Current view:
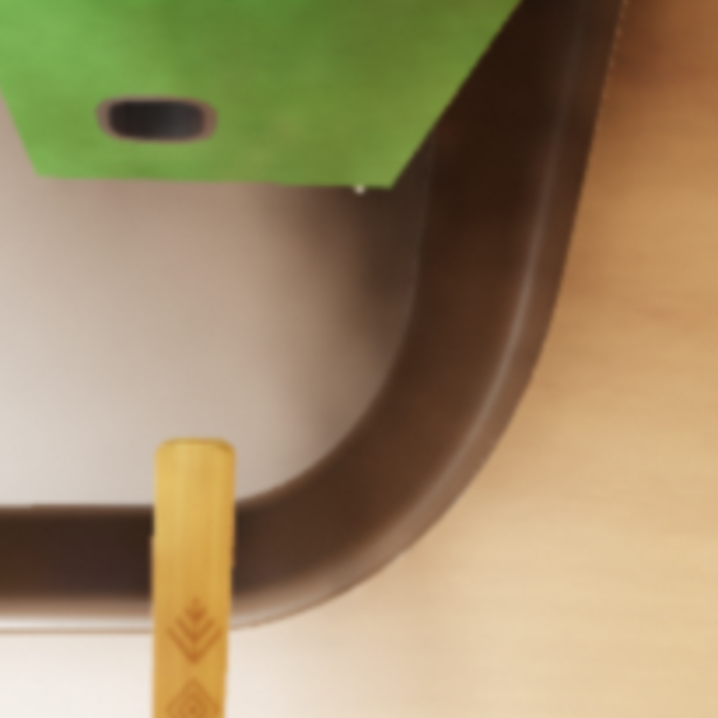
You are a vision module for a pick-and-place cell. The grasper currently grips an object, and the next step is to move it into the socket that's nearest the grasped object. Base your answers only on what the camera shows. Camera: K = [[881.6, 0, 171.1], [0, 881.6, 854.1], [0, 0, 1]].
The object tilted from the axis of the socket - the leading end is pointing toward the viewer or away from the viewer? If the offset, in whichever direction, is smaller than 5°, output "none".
none
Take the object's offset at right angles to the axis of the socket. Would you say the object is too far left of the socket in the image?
No
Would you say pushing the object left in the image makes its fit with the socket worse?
No
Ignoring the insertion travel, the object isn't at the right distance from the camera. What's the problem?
It's too close to the camera.
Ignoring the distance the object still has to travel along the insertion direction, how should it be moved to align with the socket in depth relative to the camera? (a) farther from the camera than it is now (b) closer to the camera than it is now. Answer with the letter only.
a
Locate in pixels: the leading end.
[195, 440]
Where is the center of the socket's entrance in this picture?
[156, 120]
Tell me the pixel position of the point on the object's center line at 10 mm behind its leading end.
[192, 564]
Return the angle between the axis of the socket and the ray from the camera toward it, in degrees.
72.4
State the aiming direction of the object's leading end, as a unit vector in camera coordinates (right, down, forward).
[0.02, -0.93, -0.36]
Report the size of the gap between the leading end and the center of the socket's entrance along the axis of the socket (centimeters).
2.31
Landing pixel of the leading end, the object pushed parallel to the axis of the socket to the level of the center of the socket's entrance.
[207, 100]
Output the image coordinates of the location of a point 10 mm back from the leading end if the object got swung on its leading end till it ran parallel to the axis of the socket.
[191, 564]
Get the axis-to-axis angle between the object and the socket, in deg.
1.4
